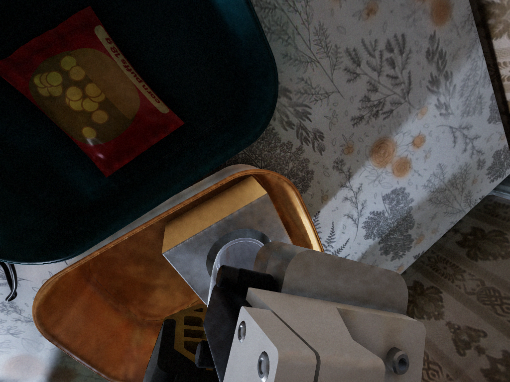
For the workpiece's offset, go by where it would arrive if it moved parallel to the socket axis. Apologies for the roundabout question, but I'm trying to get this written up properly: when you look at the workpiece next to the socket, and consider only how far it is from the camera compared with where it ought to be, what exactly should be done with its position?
Move it farther from the camera

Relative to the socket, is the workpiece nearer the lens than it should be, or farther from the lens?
Nearer

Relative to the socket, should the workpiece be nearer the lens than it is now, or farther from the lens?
Farther

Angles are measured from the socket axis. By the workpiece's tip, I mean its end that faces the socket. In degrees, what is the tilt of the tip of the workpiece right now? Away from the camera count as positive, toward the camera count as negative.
-3°

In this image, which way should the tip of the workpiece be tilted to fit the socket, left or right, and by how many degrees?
Left, 4 degrees
